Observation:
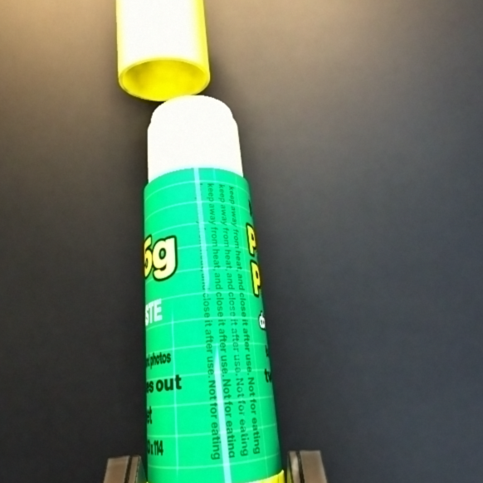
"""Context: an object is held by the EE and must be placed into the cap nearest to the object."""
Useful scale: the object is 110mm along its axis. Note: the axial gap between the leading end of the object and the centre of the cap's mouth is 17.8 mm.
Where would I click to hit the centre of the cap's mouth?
(164, 81)
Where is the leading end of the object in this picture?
(192, 119)
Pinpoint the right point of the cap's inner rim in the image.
(206, 79)
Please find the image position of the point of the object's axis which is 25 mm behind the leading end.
(196, 193)
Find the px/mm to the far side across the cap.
1.4
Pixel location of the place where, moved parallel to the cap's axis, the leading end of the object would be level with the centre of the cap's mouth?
(188, 66)
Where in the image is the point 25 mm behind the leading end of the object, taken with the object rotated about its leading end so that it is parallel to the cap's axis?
(197, 199)
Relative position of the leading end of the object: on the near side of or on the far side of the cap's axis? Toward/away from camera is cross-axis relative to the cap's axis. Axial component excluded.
near side
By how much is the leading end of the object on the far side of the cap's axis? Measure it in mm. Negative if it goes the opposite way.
-9.4
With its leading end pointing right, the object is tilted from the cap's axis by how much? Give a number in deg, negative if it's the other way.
0.7
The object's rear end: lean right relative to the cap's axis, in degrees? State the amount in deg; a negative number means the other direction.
-0.7
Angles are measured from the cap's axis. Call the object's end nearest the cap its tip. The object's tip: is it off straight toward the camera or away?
Away, by 11.9°.
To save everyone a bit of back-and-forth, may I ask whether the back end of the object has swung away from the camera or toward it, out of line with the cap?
Toward
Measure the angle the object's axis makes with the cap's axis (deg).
12.0
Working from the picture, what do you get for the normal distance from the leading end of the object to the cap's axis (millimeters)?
12.2
